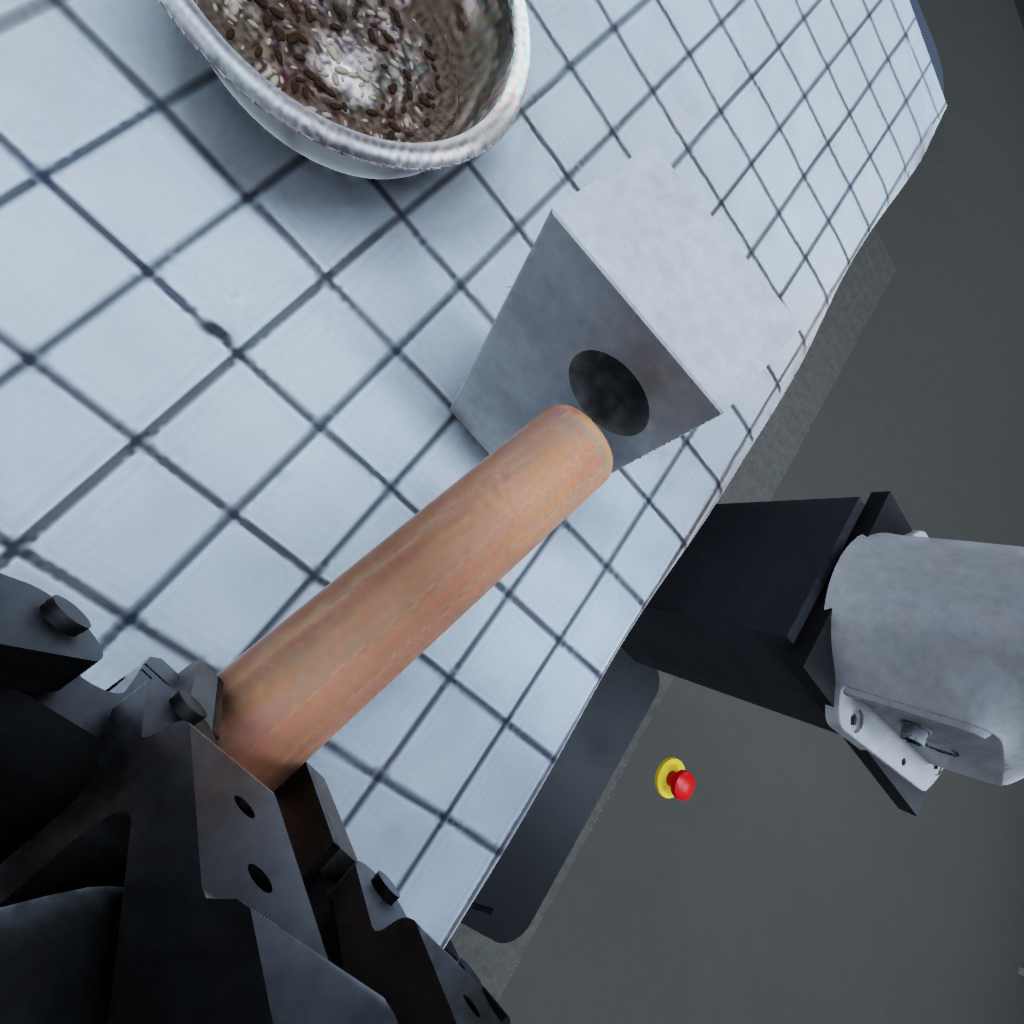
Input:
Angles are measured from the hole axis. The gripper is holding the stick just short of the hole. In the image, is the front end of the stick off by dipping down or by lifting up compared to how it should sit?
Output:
down
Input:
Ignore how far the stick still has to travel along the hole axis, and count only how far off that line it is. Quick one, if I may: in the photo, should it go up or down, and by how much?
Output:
Up, 5 mm
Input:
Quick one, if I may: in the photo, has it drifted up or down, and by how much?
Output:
Down, 5 mm
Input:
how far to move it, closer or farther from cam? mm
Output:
closer, 2 mm
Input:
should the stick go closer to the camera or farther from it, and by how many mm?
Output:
closer to the camera, 2 mm
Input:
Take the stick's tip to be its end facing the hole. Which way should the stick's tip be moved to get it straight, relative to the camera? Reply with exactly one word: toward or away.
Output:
away
